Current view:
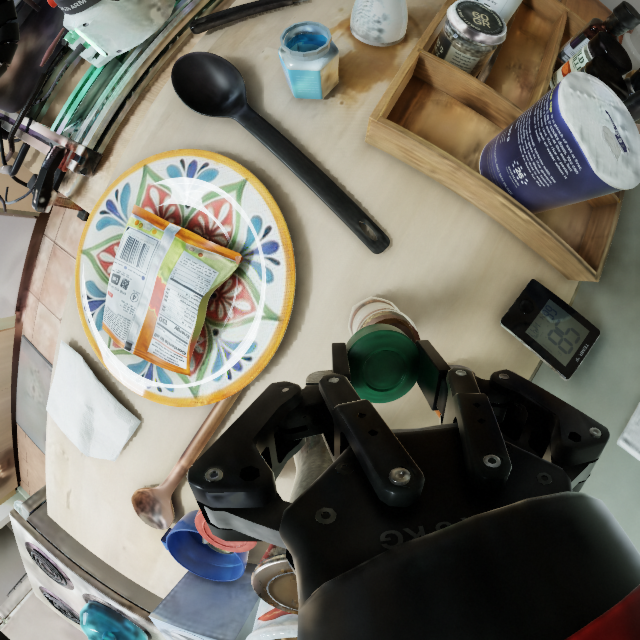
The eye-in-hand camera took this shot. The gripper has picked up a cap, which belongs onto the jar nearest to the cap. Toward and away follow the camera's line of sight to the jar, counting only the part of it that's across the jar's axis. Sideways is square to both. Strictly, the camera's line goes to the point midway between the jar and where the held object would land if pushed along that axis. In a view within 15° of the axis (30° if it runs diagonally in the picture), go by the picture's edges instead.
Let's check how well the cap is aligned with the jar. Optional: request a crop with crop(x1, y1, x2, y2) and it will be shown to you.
crop(290, 300, 440, 450)
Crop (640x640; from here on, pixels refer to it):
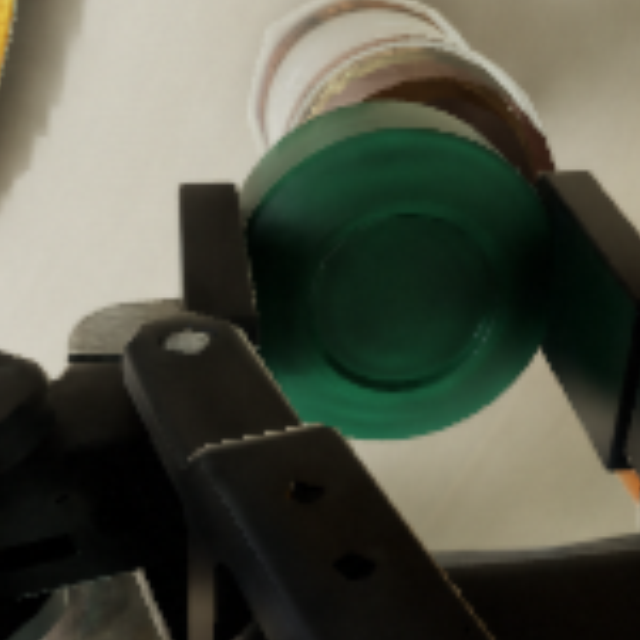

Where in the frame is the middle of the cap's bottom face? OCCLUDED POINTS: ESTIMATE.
[377, 247]

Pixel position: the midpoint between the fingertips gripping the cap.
[381, 244]

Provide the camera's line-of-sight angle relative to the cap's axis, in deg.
23°

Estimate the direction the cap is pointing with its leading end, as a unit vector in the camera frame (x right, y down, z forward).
[0.01, -0.24, 0.97]

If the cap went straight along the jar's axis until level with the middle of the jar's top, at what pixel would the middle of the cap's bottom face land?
[373, 239]

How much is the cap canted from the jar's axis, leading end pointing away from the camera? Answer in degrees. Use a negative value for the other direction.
-6

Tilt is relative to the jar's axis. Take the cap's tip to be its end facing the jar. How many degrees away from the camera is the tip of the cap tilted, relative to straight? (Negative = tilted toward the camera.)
-6°

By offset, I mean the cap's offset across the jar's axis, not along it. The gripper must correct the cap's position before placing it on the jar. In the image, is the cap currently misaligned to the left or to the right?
To the left
